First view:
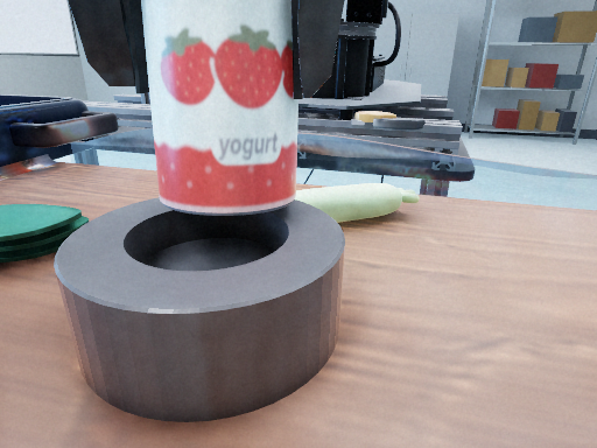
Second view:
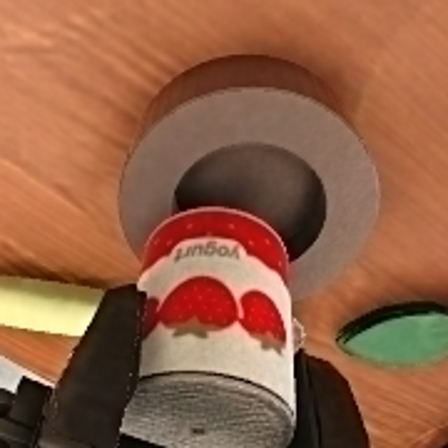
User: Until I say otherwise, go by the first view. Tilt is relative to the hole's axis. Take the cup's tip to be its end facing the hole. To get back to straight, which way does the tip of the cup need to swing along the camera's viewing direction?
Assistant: Away from the camera
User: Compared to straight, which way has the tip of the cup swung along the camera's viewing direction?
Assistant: Toward the camera
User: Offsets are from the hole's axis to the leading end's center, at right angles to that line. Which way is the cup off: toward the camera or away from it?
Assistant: Away from the camera, 17 mm.
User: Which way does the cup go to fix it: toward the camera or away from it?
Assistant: Toward the camera, 17 mm.
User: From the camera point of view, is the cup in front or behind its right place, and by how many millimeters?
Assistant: Behind, 17 mm
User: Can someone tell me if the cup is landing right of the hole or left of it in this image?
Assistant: It's landing right of it.
